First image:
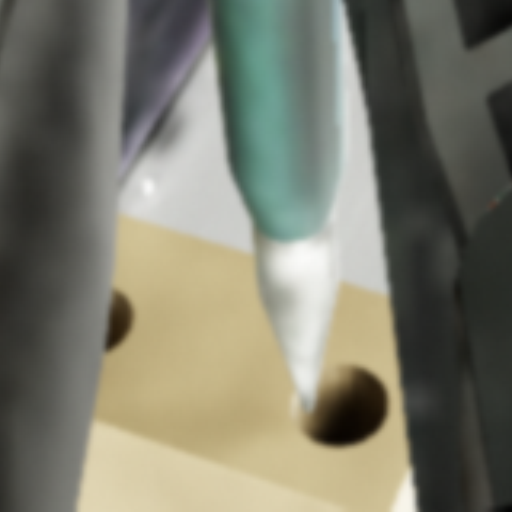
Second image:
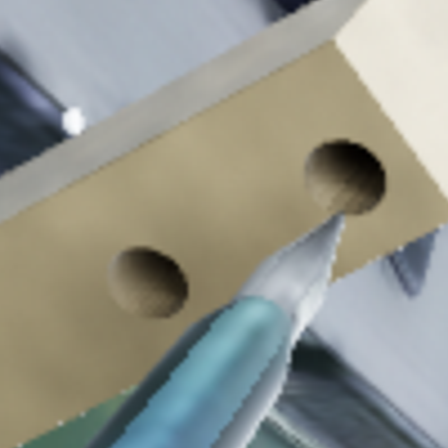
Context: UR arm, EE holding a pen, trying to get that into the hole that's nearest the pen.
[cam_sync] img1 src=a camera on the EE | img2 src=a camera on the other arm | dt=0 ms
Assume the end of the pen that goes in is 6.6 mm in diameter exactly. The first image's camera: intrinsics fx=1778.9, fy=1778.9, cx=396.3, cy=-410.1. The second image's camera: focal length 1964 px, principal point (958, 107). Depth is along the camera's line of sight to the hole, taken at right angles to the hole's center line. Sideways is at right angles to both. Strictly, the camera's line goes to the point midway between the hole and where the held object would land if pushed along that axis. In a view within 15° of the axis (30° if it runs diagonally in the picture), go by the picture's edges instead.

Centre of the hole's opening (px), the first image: (340, 404)
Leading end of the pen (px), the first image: (307, 407)
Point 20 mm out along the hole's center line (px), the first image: (332, 235)
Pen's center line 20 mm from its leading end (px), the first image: (294, 233)
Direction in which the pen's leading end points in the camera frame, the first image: [0.03, 0.90, 0.43]
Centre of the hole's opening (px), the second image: (344, 178)
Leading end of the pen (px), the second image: (340, 216)
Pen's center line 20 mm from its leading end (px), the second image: (267, 314)
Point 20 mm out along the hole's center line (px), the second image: (276, 271)
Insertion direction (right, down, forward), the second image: [0.03, -0.39, 0.92]
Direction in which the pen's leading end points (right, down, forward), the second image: [0.05, -0.40, 0.92]
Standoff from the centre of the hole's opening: 2.0 mm
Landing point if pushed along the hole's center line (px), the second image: (347, 207)
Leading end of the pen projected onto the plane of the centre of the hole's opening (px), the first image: (308, 423)

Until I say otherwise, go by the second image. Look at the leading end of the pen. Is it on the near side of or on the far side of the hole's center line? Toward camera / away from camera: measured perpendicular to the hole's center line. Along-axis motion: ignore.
Far side

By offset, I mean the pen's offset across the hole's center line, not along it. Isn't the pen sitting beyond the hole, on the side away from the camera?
Yes

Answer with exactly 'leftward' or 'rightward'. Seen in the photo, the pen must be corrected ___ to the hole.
leftward

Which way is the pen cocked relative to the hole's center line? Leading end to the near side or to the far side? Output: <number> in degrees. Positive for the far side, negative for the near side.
-1

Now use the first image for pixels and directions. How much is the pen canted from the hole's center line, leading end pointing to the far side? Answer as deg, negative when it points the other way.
-1
